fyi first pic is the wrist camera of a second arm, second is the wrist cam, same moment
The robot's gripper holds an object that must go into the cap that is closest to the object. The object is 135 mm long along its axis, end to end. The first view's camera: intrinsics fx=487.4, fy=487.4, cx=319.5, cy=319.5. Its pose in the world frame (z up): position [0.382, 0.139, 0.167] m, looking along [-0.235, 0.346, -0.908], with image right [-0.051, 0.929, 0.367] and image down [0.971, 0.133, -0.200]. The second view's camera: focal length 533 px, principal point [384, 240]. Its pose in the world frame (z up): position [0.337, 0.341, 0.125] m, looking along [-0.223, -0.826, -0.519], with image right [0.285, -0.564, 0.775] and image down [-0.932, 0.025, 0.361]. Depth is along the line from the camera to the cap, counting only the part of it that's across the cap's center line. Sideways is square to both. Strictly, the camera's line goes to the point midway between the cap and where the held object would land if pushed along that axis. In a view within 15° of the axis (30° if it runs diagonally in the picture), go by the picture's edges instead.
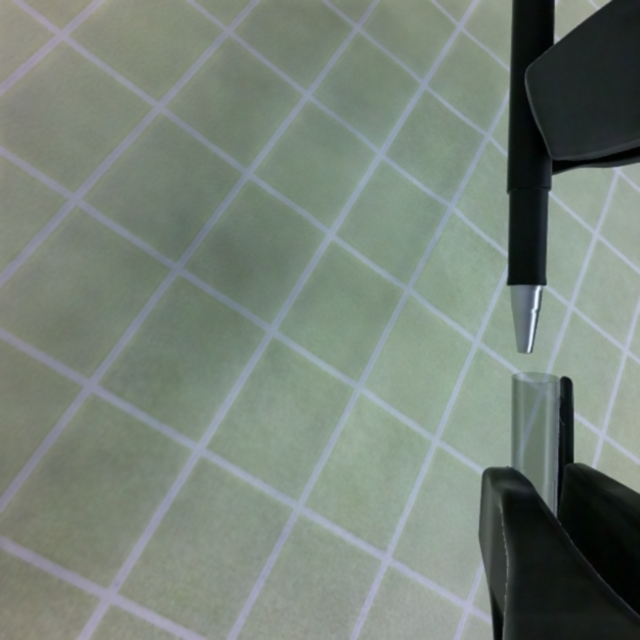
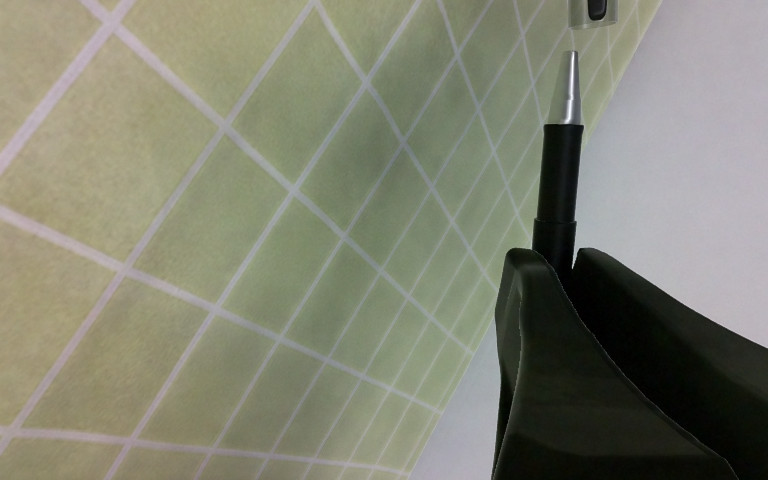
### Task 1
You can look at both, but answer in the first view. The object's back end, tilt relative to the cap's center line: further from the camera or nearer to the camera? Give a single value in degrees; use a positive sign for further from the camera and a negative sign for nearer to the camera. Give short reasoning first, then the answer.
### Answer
Leading end at [524, 353]
50 mm back along its center line: [530, 132]
If it were straight, that would be at [528, 125]
The difference has a component of 5.6 px further from the camera
At about 1.02 px/mm, that's 5.6 / 1.02 = 5.5 mm
Its back end leans asin(5.5 / 50) = 6° that way, so its leading end points nearer to the camera
Answer: 6
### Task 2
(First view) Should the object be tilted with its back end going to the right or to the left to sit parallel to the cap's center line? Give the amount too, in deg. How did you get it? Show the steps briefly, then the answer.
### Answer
Leading end at [524, 353]
50 mm back along its center line: [530, 132]
If it were straight, that would be at [528, 125]
The difference has a component of 2.2 px to the right
At about 4.96 px/mm, that's 2.2 / 4.96 = 0.4 mm
Its back end leans asin(0.4 / 50) = 0° that way
Answer: 0°
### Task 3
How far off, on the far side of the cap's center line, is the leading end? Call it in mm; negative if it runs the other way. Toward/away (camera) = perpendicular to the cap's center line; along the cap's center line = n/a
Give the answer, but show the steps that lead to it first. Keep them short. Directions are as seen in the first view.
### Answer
The first view: leading end at [524, 353], cap at [535, 377]
The second view: leading end at [570, 51], cap at [592, 25]
Let g be the gap along the axis, d the offset away from the first view's camera, and s the offset to the right in the first view
s ≈ -2.2 mm
In the first view it looks 5.4 mm out along the axis: 0.97 g + 0.24 d = 5.4
In the second view it looks -4.5 mm across the axis (right is positive): -0.87 d + 0.49 s = -4.5
Solving: g = 4.6 mm, d = 3.9 mm
Answer: 3.9
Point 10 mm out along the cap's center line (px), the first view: [535, 332]
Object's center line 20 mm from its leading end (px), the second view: [561, 145]
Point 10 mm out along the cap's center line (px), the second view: [592, 75]
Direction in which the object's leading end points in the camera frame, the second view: [0.02, -0.98, -0.20]
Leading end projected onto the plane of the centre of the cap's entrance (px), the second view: [570, 28]
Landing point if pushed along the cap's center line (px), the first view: [524, 372]
